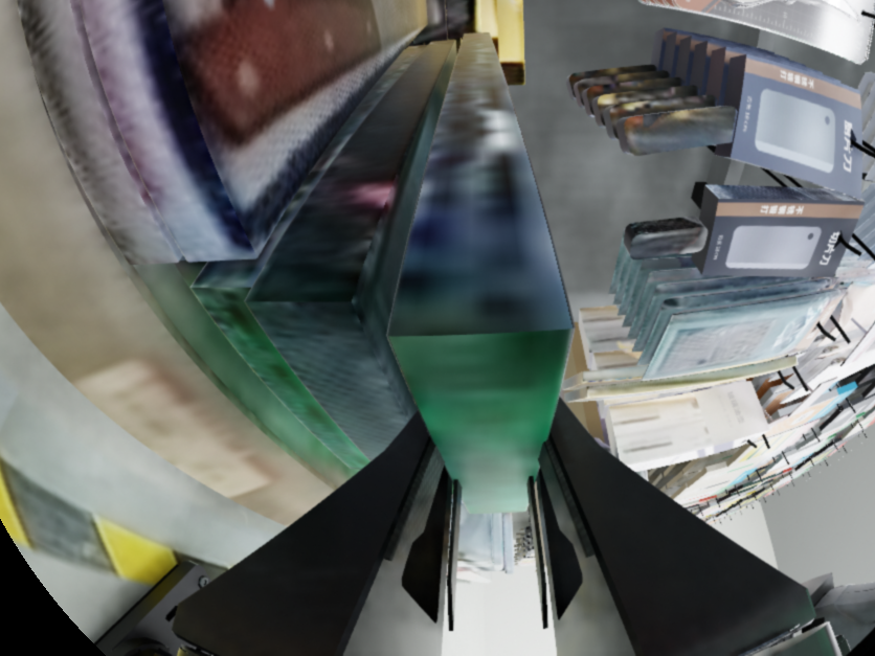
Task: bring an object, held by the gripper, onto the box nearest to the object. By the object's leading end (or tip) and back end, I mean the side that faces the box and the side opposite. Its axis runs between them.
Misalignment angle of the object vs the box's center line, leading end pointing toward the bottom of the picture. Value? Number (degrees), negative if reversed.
1

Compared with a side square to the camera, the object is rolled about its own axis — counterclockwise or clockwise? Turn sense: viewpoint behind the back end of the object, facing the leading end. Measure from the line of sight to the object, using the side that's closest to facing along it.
counterclockwise

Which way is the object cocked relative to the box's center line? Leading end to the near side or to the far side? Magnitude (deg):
0 degrees

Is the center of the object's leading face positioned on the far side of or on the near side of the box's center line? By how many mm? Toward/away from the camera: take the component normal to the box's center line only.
Unclear from this view: probably between 34 mm to the near side and 8 mm to the near side. A closer look or another angle would help.

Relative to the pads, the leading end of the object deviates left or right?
left

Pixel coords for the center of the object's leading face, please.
(462, 172)

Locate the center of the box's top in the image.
(449, 172)

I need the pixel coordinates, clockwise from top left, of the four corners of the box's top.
(456, 38), (463, 154), (445, 497), (355, 297)

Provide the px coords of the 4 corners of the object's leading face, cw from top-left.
(463, 33), (471, 153), (467, 524), (383, 333)

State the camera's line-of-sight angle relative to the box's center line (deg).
85

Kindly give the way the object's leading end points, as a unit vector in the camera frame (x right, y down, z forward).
[-1.00, 0.05, 0.01]

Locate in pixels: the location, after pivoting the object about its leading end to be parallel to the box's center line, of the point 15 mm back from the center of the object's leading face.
(491, 170)

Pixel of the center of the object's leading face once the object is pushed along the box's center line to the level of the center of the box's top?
(446, 172)
